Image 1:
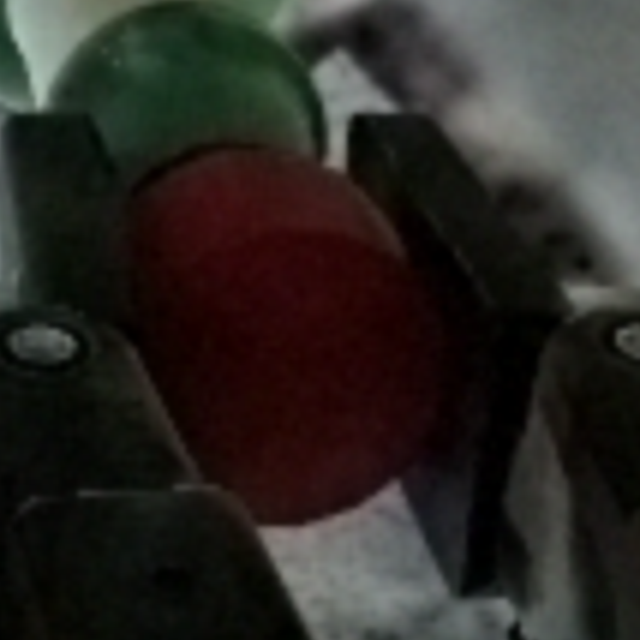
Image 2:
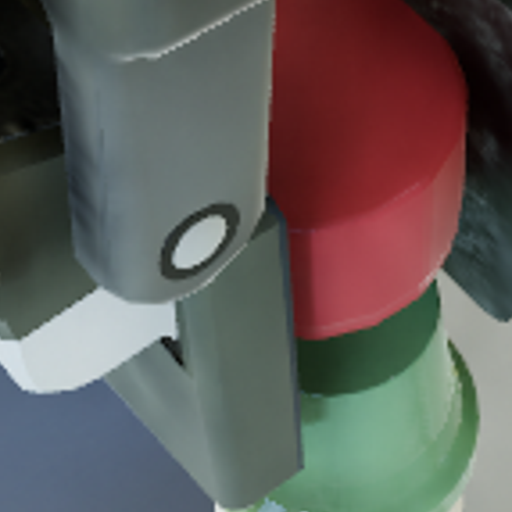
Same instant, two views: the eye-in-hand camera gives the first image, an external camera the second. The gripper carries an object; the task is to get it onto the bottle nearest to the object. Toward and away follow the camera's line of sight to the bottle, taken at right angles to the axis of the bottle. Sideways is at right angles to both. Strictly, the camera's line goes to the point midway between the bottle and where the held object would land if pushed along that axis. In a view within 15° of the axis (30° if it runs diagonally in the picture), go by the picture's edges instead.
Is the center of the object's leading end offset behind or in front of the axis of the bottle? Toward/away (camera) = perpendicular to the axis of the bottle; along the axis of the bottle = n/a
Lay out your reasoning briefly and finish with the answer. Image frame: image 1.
Image 1: leading end at (244, 286), bottle at (221, 240)
Image 2: leading end at (308, 210), bottle at (330, 301)
Let g be the gap along the axis, d the offset away from image 1's camera, and s the offset to the right in image 1
s ≈ 0.3 mm
In image 1 it looks 3.8 mm out along the axis: 0.47 g + 0.88 d = 3.8
In image 2 it looks 7.1 mm out along the axis: 0.53 g - 0.43 d + 0.73 s = 7.1
Solving: g = 11.5 mm, d = -1.8 mm
Answer: In front
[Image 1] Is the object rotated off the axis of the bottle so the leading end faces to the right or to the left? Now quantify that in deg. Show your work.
Leading end at (244, 286)
10 mm back along its center line: (269, 351)
If it were straight, that would be at (270, 352)
The difference has a component of 0.4 px to the left
At about 14.13 px/mm, that's 0.4 / 14.13 = 0.0 mm
Its tail end leans asin(0.0 / 10) = 0° that way
Answer: 0°
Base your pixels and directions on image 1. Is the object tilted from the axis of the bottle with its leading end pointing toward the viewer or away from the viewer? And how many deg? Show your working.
If it were straight, the object would be seen about 29° from end-on
It's seen about 29° from end-on
Its tail end leans 29 - 29 = 0°
Answer: 0°
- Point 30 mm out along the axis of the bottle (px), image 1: (298, 438)
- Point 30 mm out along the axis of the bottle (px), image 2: (319, 71)
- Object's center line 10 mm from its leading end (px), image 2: (302, 132)
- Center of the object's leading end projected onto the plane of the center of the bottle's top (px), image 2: (313, 290)
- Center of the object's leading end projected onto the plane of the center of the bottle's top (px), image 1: (218, 220)
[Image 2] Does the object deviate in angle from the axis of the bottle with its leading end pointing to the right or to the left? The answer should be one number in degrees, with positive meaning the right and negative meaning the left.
1
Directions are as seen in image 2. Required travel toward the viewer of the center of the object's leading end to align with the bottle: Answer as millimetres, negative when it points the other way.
1.2
